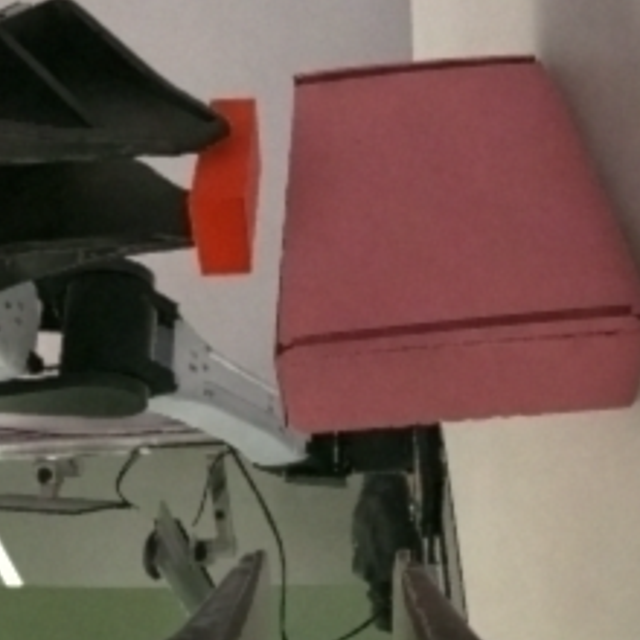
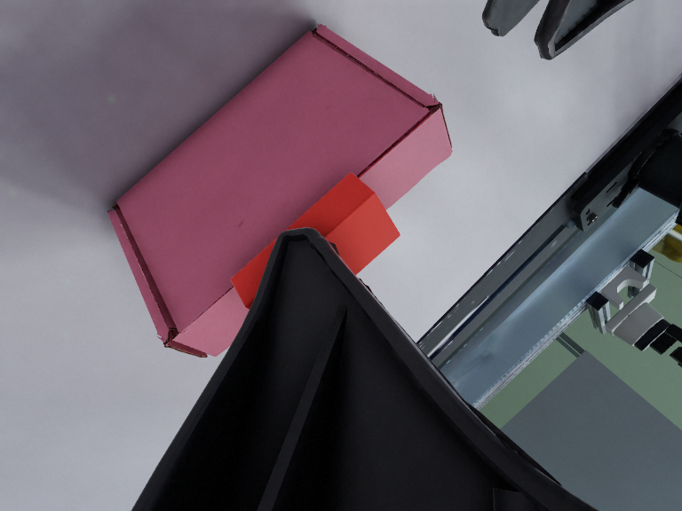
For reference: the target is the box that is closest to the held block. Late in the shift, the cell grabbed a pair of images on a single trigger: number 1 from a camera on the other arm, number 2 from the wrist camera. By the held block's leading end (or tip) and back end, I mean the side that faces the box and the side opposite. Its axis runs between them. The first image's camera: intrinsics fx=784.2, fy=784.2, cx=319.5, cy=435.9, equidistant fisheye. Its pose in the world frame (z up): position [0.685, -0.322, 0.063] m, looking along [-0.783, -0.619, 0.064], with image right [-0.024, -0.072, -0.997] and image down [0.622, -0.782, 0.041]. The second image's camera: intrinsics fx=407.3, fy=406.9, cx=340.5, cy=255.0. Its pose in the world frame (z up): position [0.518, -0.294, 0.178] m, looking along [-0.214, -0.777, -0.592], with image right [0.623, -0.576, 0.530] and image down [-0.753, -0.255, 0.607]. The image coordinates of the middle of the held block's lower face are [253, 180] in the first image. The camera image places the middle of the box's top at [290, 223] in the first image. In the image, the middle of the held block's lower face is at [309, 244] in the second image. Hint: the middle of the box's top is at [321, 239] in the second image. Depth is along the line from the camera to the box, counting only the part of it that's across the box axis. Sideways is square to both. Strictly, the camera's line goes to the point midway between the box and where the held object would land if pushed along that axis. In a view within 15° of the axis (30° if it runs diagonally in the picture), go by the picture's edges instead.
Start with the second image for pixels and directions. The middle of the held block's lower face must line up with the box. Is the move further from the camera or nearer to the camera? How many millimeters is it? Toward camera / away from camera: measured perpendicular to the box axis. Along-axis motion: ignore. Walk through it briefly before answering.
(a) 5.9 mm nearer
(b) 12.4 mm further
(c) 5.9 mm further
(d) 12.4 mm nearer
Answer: The second image: leading end at [309, 244], box at [321, 239]
The first image: leading end at [253, 180], box at [290, 223]
Let g be the gap along the axis, d the offset away from the second image's camera, and s the offset to the right in the second image
s ≈ -4.4 mm
In the second image it looks -1.3 mm out along the axis: 0.77 g + 0.64 d + 0.01 s = -1.3
In the first image it looks 9.1 mm out along the axis: 1.0 g - 0.06 d + 0.07 s = 9.1
Solving: g = 8.7 mm, d = -12.4 mm
=> b

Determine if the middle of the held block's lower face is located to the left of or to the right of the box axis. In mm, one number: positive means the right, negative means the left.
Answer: -4.4

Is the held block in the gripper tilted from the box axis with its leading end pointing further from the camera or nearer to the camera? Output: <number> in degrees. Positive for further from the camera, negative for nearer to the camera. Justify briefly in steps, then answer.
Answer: If it were straight, the held block would be seen about 50° from end-on
It's seen about 46° from end-on
Its back end leans 50 - 46 = 4° nearer to the camera, so its leading end points further from the camera
=> 4
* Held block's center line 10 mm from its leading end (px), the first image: [216, 182]
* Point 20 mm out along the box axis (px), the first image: [218, 228]
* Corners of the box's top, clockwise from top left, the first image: [292, 78], [300, 143], [287, 433], [274, 359]
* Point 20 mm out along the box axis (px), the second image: [350, 273]
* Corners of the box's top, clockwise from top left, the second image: [169, 341], [441, 102], [454, 150], [217, 359]
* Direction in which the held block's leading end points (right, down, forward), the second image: [-0.51, -0.57, 0.64]
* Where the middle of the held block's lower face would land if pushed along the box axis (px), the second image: [296, 229]
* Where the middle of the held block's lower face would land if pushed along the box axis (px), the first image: [286, 178]

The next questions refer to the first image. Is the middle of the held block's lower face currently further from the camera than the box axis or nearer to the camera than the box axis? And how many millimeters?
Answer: Nearer, 4.2 mm

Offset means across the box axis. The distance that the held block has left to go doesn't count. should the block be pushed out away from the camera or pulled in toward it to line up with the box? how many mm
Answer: pushed out away from the camera, 4.2 mm

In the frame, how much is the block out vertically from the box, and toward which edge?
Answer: 12.5 mm, toward the top edge

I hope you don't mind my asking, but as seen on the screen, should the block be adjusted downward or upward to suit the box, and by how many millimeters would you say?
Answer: Downward, 12.5 mm

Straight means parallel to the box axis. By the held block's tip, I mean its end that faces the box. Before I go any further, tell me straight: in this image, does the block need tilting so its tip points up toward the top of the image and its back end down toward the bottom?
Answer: Yes
